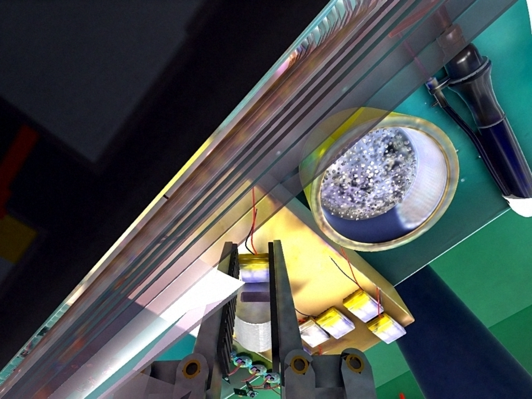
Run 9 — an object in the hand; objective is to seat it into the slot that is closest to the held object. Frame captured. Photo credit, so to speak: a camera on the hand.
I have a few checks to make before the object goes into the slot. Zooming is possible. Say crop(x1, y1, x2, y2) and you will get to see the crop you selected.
crop(210, 210, 320, 320)
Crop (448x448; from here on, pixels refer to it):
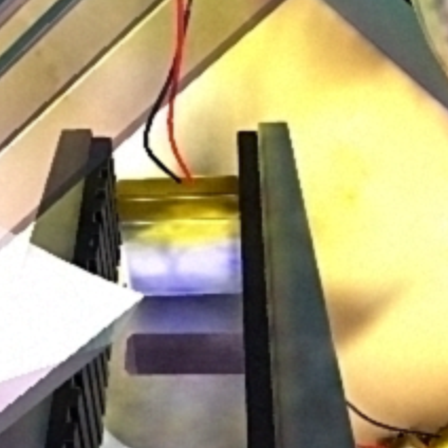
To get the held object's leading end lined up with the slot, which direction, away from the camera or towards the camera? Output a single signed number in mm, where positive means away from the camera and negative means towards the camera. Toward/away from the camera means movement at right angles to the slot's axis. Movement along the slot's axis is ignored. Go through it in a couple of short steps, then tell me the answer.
Leading end at x=187, y=281, slot at x=193, y=353
Gap along the axis ≈ 1.8 mm
Pushed straight in, it lands at x=187, y=288
Its miss has a component of 65.4 px away from the camera
Scale that way ≈ 5.3 px/mm
Offset = 65.4 / 5.3 = 12.3 mm
=> -12.3
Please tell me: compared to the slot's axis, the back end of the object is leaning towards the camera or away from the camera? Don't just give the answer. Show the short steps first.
If it were straight, the object would be seen about 36° from end-on
It's seen about 29° from end-on
Its back end leans 36 - 29 = 7° towards the camera, so its leading end points away from the camera
=> towards
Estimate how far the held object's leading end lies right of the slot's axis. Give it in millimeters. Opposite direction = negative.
-0.4
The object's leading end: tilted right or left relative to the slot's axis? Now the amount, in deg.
1° right
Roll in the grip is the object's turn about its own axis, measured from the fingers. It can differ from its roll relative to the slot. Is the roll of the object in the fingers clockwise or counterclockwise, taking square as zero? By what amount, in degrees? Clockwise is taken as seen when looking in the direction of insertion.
0°
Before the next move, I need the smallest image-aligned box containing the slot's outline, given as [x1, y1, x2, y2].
[123, 332, 261, 375]
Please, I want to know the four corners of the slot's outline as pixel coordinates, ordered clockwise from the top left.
x=127, y=333, x=260, y=332, x=261, y=373, x=123, y=375
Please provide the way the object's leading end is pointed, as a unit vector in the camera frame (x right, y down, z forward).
[0.02, 0.72, 0.69]
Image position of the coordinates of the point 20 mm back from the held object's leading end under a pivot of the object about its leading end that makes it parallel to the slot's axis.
x=183, y=204
